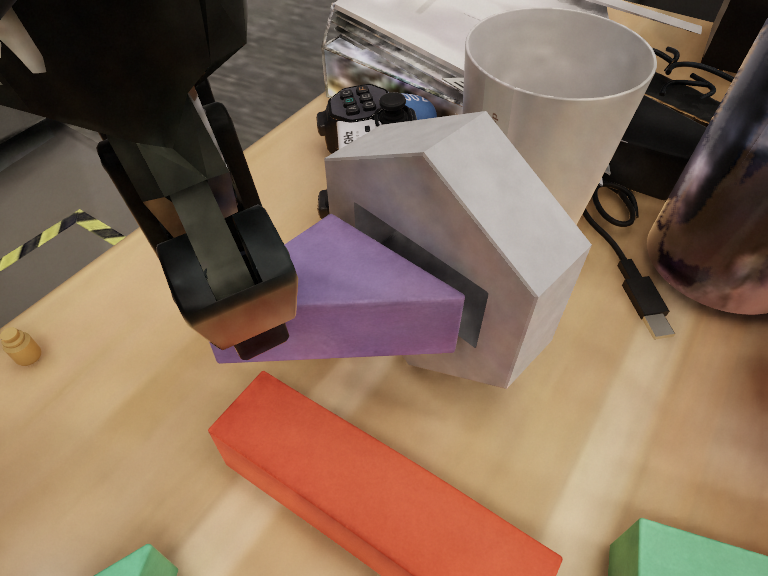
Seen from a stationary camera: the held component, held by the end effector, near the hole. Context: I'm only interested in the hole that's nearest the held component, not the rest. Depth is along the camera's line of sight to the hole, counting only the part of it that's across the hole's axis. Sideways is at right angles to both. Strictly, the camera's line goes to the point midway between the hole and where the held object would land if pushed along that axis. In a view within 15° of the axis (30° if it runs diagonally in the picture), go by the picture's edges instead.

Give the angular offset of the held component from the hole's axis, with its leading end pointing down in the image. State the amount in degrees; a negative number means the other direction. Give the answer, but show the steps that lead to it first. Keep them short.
Leading end at [393, 280]
50 mm back along its center line: [312, 350]
If it were straight, that would be at [308, 347]
The difference has a component of 4.6 px down in the image
At about 2.48 px/mm, that's 4.6 / 2.48 = 1.9 mm
Its tail end leans asin(1.9 / 50) = 2° that way, so its leading end points up in the image
Answer: -2
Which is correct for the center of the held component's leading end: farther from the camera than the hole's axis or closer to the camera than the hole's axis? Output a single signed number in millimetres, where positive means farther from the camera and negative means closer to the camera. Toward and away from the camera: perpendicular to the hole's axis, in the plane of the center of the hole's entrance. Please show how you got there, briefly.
Leading end at [393, 280], hole at [414, 274]
Gap along the axis ≈ 7.7 mm
Pushed straight in, it lands at [404, 271]
Its miss has a component of 5.7 px farther from the camera
Scale that way ≈ 1.13 px/mm
Offset = 5.7 / 1.13 = 5.0 mm
Answer: 5.0
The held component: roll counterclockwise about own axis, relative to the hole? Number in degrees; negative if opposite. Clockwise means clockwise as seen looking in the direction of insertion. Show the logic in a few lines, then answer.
Across its leading end, its midline runs from [333, 242] to [461, 324]
Matched to the hole, that would run from [333, 241] to [461, 325]
So it's rolled about 1° counterclockwise
Answer: 1
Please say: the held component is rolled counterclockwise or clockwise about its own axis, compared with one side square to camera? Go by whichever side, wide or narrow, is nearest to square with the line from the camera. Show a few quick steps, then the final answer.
Across its leading end, its midline runs from [333, 242] to [461, 324]
Square to the camera, that would run from [338, 217] to [447, 343]
So it's rolled about 29° counterclockwise
Answer: Counterclockwise
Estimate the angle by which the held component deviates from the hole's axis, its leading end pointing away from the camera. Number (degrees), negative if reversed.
3
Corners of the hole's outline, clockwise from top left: [353, 201], [489, 292], [475, 348], [356, 260]
